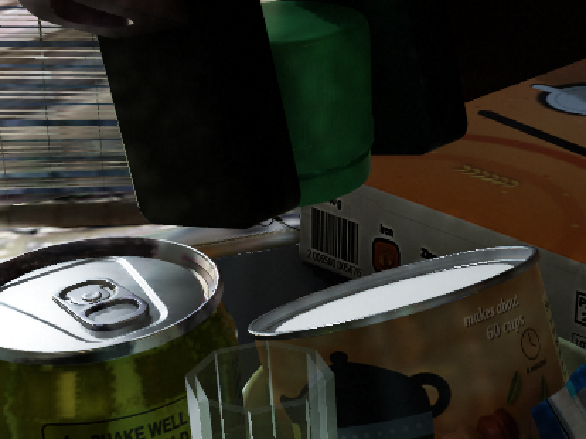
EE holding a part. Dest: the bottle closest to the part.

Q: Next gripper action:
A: Move the part 4.0 mm left and 4.4 mm towards the camera. Then push it straight on.
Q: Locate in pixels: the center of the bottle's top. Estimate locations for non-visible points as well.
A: (258, 375)
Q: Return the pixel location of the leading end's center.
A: (274, 174)
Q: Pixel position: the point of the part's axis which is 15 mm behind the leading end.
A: (268, 59)
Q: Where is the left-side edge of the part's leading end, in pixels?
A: (179, 180)
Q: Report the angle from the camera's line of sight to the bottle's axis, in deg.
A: 61°
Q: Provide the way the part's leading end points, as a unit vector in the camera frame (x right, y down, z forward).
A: [0.08, 0.90, 0.43]
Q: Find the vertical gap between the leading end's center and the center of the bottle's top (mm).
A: 26.9 mm
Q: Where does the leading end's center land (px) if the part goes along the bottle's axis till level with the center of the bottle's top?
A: (287, 357)
